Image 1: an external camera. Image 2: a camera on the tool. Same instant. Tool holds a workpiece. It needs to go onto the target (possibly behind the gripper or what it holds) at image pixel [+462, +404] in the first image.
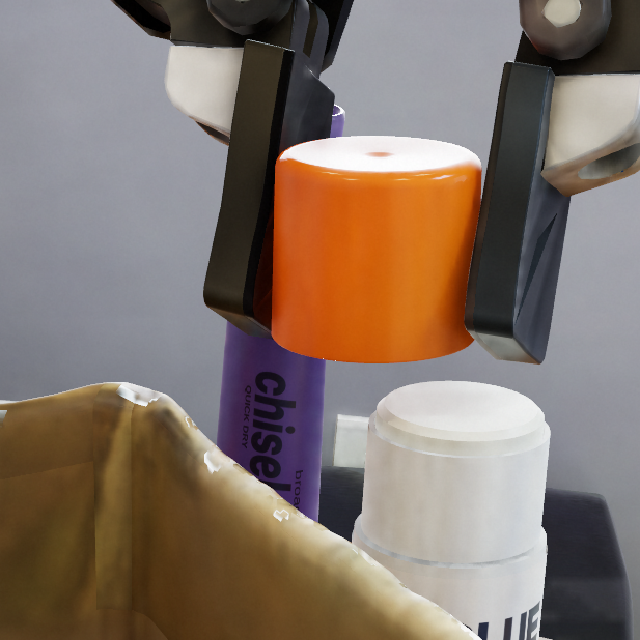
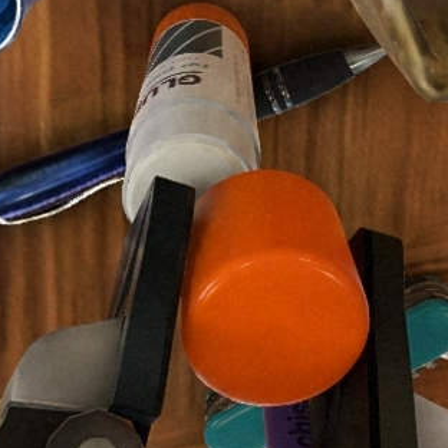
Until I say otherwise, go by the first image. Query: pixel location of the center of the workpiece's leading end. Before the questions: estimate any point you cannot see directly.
(374, 335)
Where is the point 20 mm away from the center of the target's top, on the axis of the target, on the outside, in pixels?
(473, 263)
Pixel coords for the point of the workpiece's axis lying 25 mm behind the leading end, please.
(374, 154)
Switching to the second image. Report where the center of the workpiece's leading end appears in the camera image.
(261, 240)
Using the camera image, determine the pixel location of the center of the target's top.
(189, 203)
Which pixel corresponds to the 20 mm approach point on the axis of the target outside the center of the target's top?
(186, 264)
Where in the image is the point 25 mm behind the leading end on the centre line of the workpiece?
(282, 335)
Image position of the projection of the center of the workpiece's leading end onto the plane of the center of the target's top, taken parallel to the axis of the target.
(259, 216)
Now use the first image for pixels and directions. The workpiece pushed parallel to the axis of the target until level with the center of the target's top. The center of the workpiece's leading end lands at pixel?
(370, 393)
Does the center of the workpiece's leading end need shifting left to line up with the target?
no
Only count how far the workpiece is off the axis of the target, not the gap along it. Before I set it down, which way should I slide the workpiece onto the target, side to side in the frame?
Right
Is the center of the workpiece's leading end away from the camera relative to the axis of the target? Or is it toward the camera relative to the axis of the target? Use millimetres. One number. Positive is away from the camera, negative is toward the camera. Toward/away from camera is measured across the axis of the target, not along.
+2.2
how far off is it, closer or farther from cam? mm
farther, 2.2 mm
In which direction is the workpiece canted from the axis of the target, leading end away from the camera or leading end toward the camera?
toward
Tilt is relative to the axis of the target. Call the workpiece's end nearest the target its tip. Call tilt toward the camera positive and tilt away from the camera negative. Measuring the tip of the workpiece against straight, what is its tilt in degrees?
+2°
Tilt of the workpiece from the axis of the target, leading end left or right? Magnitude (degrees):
right, 3°
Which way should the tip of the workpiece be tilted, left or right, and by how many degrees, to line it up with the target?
Left, 3 degrees
